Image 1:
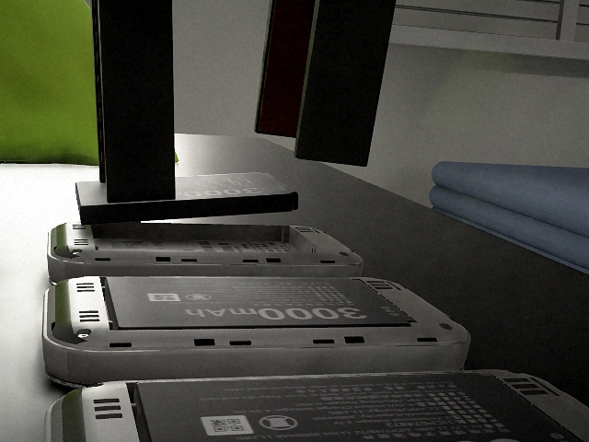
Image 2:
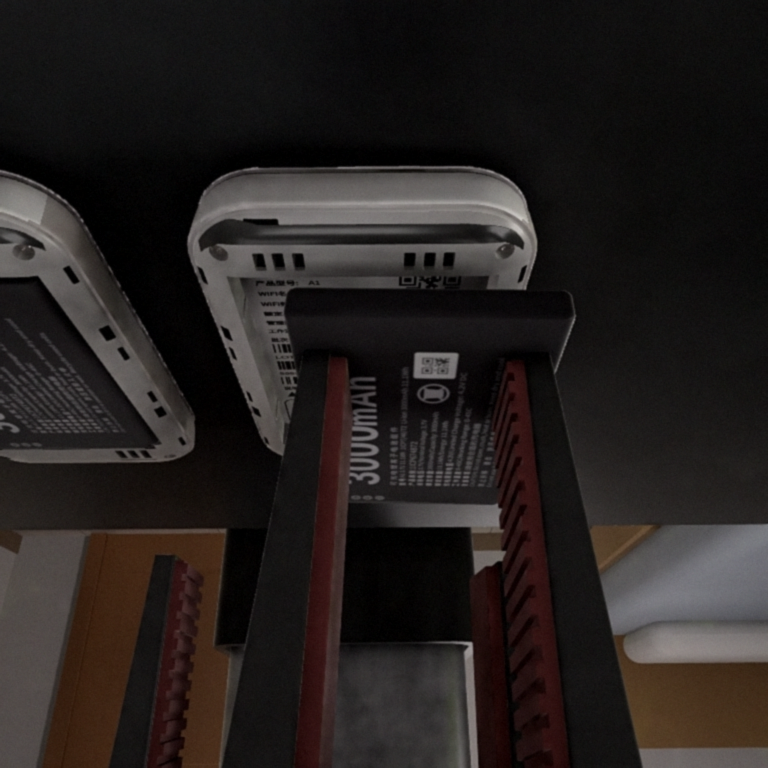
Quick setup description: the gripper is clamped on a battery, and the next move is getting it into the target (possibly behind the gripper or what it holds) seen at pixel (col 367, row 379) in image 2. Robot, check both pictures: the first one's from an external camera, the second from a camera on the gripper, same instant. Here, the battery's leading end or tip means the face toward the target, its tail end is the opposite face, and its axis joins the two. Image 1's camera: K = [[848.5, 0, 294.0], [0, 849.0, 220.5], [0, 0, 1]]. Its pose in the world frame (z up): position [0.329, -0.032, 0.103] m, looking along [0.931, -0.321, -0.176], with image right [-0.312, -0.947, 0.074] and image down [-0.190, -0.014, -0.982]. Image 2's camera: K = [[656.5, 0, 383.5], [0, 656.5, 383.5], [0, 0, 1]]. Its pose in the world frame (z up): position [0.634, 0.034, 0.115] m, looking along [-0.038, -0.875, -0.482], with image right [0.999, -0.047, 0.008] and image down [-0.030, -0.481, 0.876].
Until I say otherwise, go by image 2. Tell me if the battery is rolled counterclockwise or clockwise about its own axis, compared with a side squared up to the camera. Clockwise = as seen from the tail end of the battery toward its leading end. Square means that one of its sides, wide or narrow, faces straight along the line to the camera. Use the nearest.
clockwise
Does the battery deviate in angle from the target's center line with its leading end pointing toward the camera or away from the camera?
away
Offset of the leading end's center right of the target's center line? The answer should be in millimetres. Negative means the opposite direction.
+12
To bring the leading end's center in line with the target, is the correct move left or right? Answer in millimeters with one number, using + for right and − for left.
-12
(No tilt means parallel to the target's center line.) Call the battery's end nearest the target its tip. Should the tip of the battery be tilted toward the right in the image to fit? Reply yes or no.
no
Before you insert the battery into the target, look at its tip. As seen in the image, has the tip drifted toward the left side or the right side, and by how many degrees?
The right side, 2 degrees
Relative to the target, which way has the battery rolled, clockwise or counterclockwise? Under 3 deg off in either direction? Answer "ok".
ok
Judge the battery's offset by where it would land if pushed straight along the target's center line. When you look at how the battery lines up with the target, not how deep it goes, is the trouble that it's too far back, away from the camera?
No
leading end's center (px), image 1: [183, 204]
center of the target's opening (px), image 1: [202, 237]
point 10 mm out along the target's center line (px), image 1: [204, 210]
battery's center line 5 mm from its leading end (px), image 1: [183, 191]
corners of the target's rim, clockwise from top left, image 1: [88, 221], [289, 226], [326, 254], [94, 251]
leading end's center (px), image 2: [420, 405]
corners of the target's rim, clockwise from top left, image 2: [223, 273], [501, 272], [458, 446], [282, 447]
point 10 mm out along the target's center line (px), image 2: [367, 418]
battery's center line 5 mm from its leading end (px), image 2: [420, 425]
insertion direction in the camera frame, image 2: [-0.01, -0.88, 0.48]
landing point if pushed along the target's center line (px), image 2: [418, 366]
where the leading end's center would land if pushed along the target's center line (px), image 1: [182, 230]
